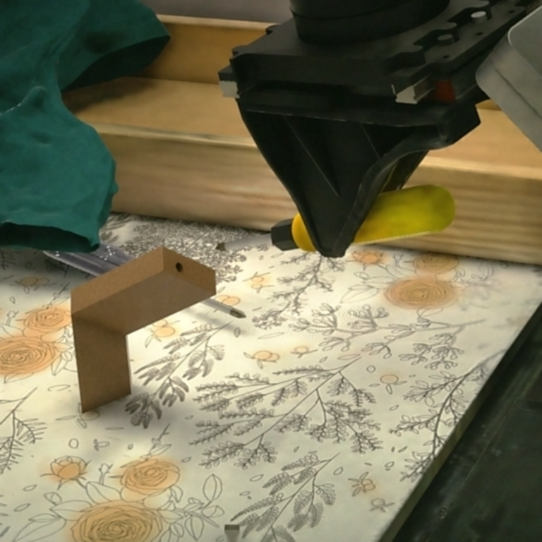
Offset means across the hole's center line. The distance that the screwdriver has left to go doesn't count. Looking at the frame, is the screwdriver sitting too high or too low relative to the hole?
Too high
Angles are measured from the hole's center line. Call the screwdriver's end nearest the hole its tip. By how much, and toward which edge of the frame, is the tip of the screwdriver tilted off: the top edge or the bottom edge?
9° toward the top edge
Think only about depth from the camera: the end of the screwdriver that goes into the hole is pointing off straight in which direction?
Away from the camera
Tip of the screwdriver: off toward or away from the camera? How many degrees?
Away, 17°
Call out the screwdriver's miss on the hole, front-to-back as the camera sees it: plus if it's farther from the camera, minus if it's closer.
+2.5 mm
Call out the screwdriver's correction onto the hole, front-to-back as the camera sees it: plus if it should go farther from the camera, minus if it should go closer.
-2.5 mm
